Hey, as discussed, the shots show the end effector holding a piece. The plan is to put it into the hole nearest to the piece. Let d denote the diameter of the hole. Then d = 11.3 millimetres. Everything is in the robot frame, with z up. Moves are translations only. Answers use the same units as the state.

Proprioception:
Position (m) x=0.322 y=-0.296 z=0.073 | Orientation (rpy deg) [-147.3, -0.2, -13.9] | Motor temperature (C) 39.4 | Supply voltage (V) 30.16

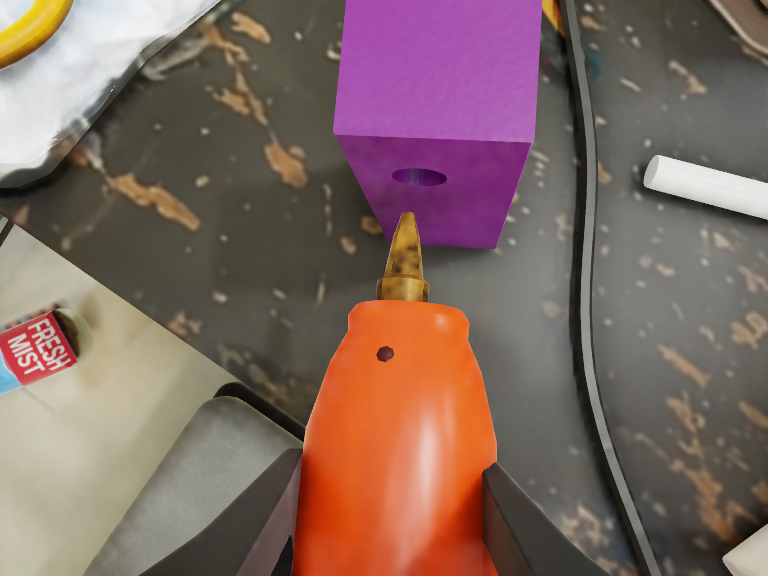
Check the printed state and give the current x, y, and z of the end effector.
x=0.322 y=-0.296 z=0.073
